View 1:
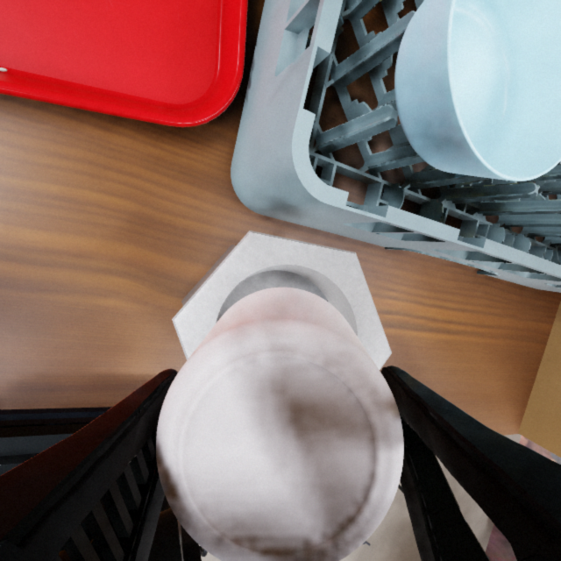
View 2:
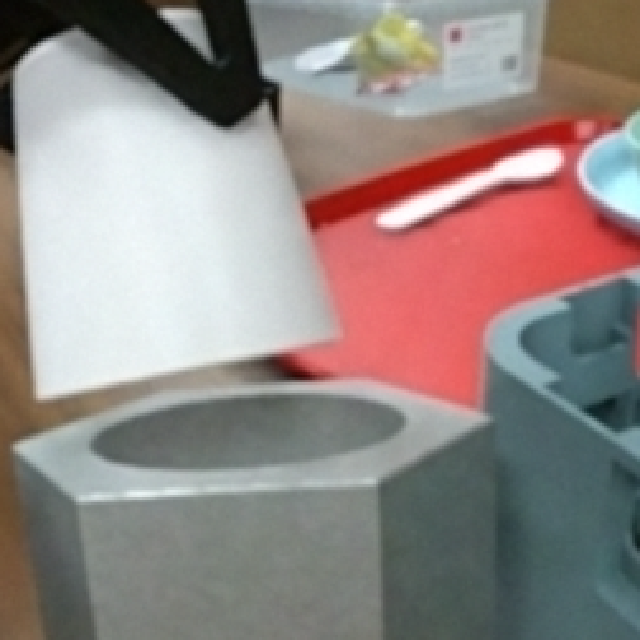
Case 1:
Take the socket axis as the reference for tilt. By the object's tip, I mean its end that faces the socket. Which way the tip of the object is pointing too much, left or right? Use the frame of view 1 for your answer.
It points too much to the right.
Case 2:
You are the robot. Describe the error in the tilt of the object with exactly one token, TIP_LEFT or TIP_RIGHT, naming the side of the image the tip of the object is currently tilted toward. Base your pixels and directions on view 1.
TIP_RIGHT
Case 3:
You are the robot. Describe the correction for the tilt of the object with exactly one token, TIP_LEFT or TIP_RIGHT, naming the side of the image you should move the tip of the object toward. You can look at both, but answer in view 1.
TIP_LEFT
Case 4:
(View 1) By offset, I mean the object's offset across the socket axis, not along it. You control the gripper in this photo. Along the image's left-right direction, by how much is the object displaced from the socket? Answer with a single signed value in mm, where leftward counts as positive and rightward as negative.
+6 mm
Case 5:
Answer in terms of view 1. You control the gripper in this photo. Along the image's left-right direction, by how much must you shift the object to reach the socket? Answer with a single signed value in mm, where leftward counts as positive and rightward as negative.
-6 mm
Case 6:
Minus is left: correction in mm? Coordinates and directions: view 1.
6 mm
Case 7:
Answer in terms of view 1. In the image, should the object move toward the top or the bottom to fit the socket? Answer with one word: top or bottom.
top
